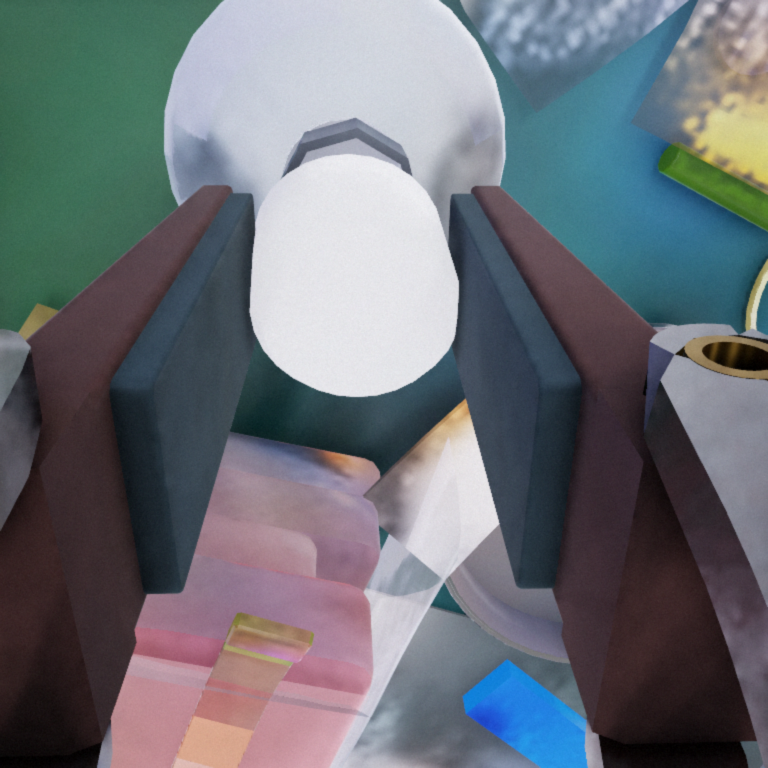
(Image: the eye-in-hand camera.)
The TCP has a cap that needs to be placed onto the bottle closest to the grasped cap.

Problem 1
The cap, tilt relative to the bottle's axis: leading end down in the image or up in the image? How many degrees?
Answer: up, 13°

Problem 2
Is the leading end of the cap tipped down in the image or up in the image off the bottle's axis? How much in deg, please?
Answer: up, 13°

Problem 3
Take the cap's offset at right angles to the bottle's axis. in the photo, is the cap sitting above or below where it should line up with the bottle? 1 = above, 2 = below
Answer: 2

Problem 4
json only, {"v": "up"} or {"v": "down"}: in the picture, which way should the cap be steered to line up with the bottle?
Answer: {"v": "up"}
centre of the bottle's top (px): (347, 205)
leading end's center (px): (349, 246)
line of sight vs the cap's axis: 28°
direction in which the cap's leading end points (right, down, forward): [-0.04, -0.62, 0.79]

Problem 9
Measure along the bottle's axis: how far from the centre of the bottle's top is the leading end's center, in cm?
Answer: Hard to tell when looking along the axis: probably 0.30 to 1.70 cm. A side view would help.
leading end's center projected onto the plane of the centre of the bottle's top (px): (348, 228)
